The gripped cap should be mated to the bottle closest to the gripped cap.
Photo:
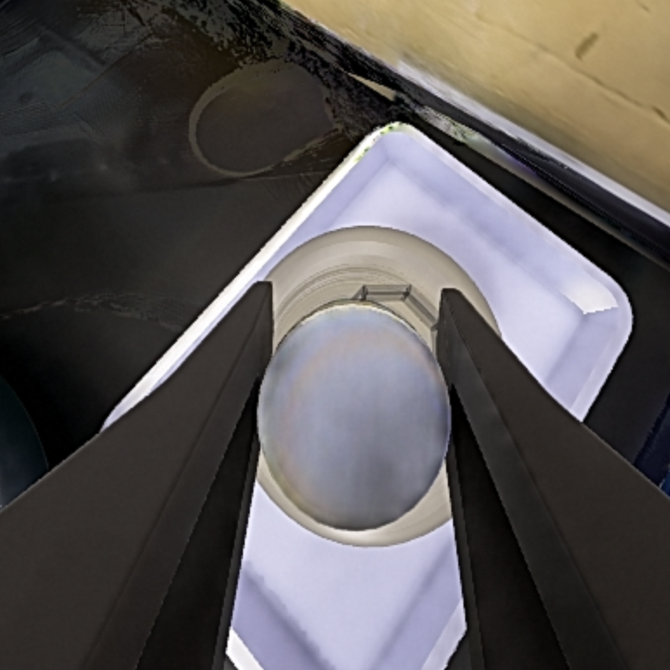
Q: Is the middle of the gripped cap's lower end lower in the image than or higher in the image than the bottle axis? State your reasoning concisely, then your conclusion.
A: Leading end at (353, 400), bottle at (390, 348)
Gap along the axis ≈ 8.3 mm
Pushed straight on, it lands at (351, 399)
Its miss has a component of 51.8 px toward the bottom of the picture
Scale that way ≈ 5.84 px/mm
Offset = 51.8 / 5.84 = 8.9 mm
So: Lower
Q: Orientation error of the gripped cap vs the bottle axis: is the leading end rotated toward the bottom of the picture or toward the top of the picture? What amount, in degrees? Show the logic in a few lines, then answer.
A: Leading end at (353, 400)
10 mm back along its center line: (353, 405)
If it were straight, that would be at (354, 400)
The difference has a component of 5.1 px toward the bottom of the picture
At about 7.13 px/mm, that's 5.1 / 7.13 = 0.7 mm
Its rear end leans asin(0.7 / 10) = 4° that way, so its leading end points toward the top of the picture
So: Up, 4°
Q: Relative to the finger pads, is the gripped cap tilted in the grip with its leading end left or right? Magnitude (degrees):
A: 0°
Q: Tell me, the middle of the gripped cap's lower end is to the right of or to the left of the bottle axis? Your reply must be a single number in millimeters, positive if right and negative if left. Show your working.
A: Leading end at (353, 400), bottle at (390, 348)
Gap along the axis ≈ 8.3 mm
Pushed straight on, it lands at (351, 399)
Its miss has a component of 39.4 px left
Scale that way ≈ 5.1 px/mm
Offset = 39.4 / 5.1 = 7.7 mm
So: -7.7
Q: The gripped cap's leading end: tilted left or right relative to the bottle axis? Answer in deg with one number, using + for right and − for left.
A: 1
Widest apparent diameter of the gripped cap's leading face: 213 px
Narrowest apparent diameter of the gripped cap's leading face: 182 px
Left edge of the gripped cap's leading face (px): (261, 399)
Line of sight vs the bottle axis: 6°
